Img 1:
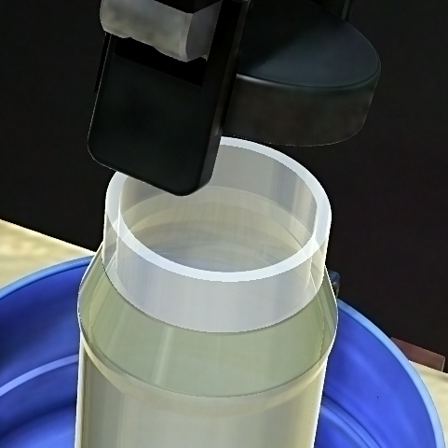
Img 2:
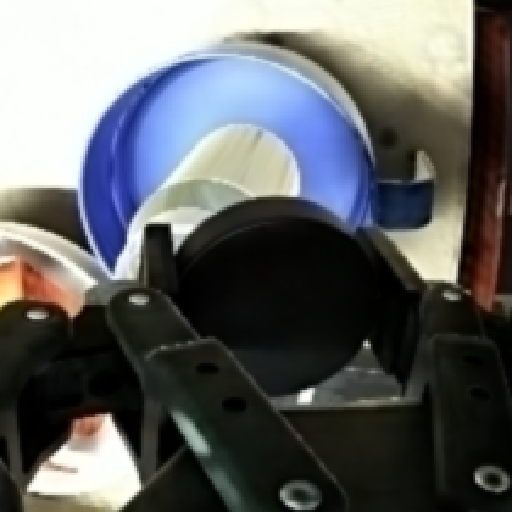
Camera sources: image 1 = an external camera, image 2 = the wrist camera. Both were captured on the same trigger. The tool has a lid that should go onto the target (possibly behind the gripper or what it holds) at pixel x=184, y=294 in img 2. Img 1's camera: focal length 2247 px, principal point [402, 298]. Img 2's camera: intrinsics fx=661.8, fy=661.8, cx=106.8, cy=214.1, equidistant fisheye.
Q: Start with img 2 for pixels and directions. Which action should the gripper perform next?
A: Tilt the lid's rear end 17° to the left, pivoting on its leading end. Move the lid 19.2 mm to the left and 15.3 mm further from the camera. Then guide it straight on.

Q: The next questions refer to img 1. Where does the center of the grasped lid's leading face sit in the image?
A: [234, 80]

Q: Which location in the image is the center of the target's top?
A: [219, 206]

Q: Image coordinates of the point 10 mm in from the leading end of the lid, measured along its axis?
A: [249, 31]

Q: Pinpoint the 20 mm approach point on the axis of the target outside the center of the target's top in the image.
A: [228, 117]

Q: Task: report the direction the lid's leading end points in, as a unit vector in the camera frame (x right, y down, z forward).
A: [-0.30, 0.85, 0.44]

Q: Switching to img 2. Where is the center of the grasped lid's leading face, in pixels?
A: [267, 291]

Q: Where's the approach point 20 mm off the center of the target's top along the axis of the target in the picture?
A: [164, 332]

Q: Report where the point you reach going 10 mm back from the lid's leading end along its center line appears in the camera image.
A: [274, 314]

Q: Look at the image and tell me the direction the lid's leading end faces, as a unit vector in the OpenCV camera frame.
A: [0.05, -0.42, 0.90]

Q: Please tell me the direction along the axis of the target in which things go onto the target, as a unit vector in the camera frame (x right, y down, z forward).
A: [0.34, -0.35, 0.87]

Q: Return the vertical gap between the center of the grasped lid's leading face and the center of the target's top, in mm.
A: 9.7

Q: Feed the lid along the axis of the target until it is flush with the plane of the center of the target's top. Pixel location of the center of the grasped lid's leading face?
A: [272, 273]

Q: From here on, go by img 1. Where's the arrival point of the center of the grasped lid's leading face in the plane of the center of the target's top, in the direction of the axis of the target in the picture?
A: [230, 122]

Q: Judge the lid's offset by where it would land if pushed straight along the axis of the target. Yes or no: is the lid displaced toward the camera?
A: No

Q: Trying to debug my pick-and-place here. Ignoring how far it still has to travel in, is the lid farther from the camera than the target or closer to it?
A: Farther

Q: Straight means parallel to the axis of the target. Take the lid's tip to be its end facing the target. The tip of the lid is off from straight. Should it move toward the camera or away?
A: away

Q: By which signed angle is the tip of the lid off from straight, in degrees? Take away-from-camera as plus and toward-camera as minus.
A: -14°
